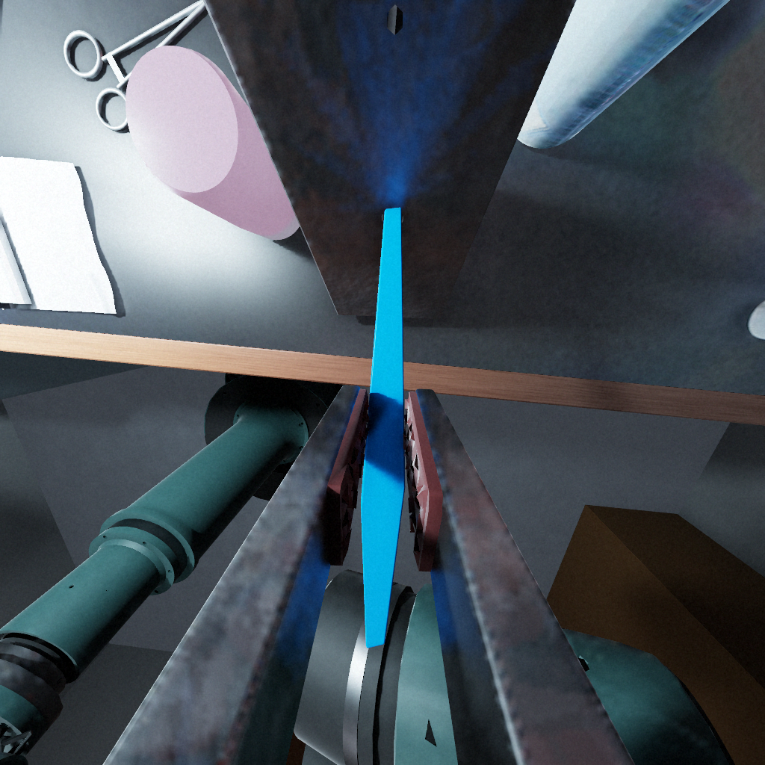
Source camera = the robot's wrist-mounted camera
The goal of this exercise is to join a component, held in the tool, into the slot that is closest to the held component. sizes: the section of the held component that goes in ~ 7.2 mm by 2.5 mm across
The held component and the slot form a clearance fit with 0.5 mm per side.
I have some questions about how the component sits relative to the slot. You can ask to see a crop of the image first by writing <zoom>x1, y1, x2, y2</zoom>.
<zoom>350, 170, 480, 300</zoom>
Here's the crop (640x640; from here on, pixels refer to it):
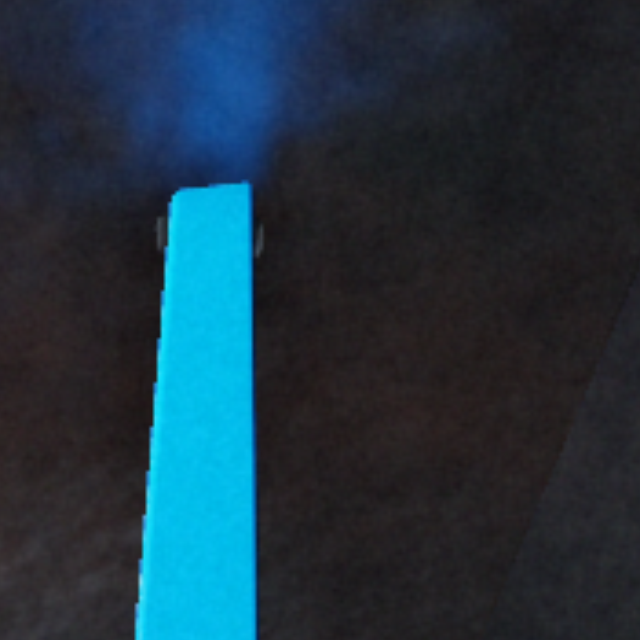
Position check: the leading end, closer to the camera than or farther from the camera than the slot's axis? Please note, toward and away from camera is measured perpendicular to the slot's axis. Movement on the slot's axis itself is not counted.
closer
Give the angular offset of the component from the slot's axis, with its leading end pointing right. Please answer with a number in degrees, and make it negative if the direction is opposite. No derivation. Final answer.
-1.5
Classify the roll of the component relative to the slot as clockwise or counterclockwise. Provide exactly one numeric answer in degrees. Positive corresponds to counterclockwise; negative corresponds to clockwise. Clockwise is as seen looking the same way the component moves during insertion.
-2.8
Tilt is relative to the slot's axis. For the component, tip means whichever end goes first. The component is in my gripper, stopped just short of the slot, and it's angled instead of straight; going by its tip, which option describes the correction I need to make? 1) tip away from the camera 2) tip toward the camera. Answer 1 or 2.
1
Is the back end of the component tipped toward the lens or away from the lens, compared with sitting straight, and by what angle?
Away from the lens, 5.0°
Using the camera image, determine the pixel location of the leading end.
(213, 193)
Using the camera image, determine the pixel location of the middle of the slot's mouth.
(209, 237)
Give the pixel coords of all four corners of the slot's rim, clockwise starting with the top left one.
(156, 214), (263, 217), (261, 258), (157, 256)
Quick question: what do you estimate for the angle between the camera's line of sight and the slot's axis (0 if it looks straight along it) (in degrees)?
42.4
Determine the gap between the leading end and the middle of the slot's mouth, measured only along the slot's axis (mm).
2
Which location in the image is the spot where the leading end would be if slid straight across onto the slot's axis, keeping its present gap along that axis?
(208, 253)
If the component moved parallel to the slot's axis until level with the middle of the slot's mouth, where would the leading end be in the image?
(214, 175)
